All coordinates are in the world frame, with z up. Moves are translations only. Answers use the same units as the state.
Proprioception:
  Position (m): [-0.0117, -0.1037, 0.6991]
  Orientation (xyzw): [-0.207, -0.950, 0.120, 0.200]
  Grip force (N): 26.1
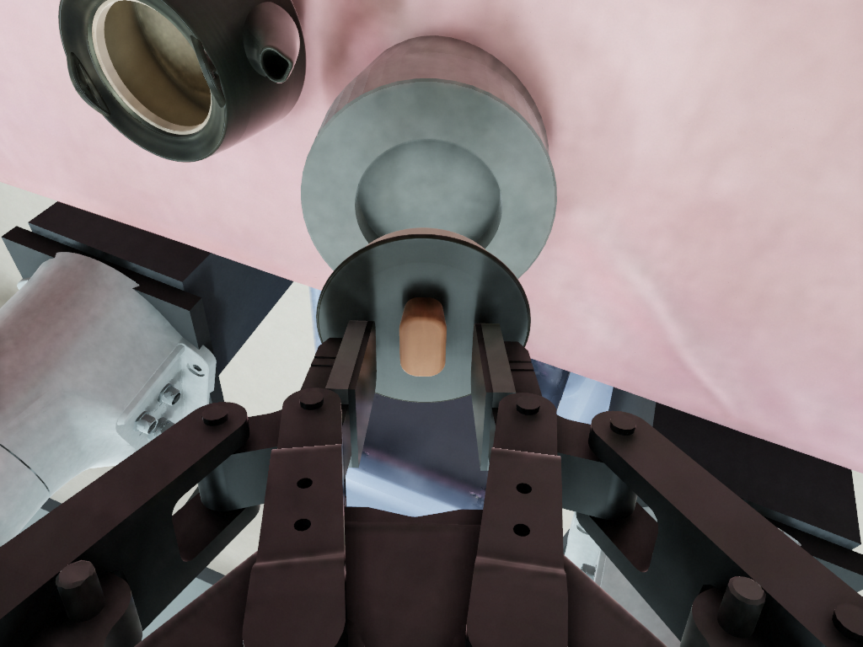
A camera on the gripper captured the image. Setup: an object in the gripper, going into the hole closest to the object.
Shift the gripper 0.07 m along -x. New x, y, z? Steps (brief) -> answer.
Now at [-0.0117, -0.1037, 0.6991]
Move by [-0.0700, 0.0000, 0.0000]
x: -0.0117 - 0.0700 = -0.0817
y: -0.1037 + 0.0000 = -0.1037
z: 0.6991 + 0.0000 = 0.6991
=> [-0.0817, -0.1037, 0.6991]
